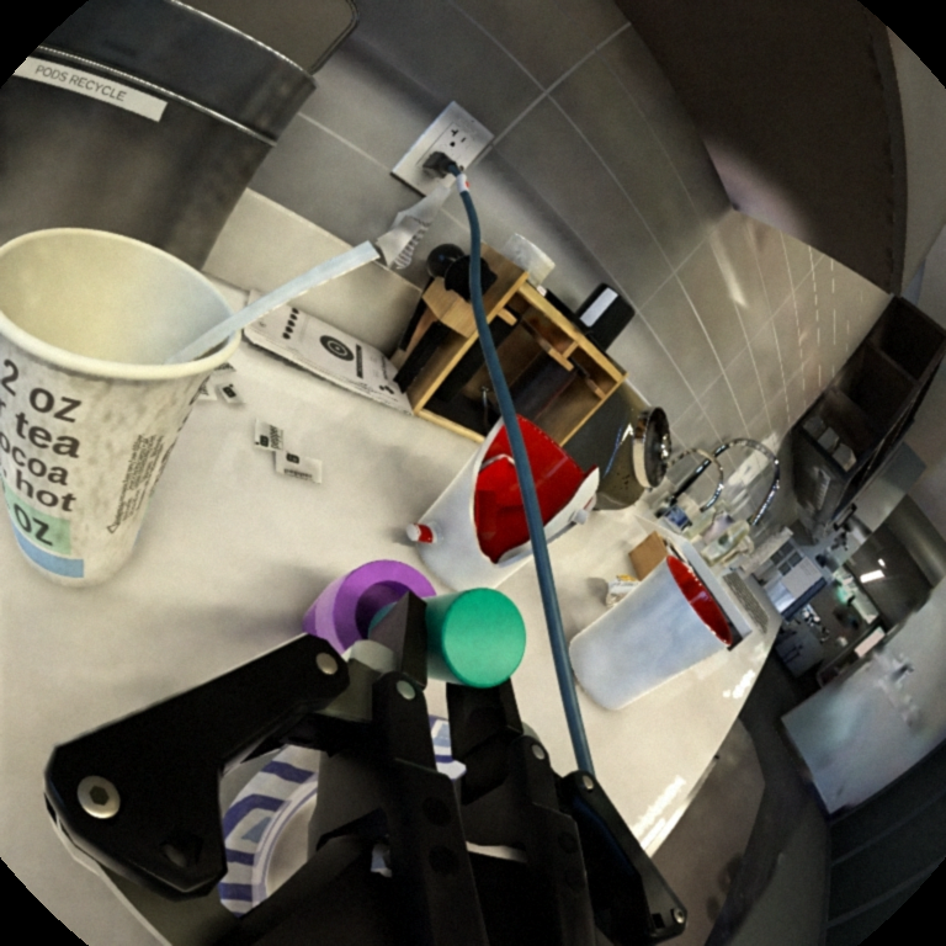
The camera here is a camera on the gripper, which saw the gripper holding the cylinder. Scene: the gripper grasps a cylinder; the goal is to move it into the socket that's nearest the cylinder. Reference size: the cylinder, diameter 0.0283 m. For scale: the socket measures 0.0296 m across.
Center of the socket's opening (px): [390, 617]
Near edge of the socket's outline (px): [355, 619]
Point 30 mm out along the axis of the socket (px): [422, 612]
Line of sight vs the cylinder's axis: 23 deg
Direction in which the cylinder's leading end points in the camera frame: [-0.53, 0.33, 0.78]
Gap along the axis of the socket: 0.6 mm
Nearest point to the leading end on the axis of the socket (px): [391, 616]
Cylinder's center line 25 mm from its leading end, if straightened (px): [428, 635]
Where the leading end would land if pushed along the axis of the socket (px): [400, 636]

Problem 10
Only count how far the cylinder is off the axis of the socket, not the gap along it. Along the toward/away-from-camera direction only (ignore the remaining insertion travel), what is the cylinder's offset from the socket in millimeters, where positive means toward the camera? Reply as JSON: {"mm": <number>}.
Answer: {"mm": -3.3}

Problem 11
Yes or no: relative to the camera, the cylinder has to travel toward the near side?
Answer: Yes

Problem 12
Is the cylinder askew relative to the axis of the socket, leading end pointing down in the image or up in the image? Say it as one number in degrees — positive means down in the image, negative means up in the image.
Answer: -1

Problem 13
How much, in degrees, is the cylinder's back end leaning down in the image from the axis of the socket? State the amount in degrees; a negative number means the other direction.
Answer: +1

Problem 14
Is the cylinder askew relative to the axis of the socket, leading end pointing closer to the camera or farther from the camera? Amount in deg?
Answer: 0 deg

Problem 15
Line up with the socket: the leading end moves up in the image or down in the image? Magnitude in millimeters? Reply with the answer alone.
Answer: 8.3 mm up

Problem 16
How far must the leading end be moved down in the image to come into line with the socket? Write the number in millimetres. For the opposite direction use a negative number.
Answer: -8.3
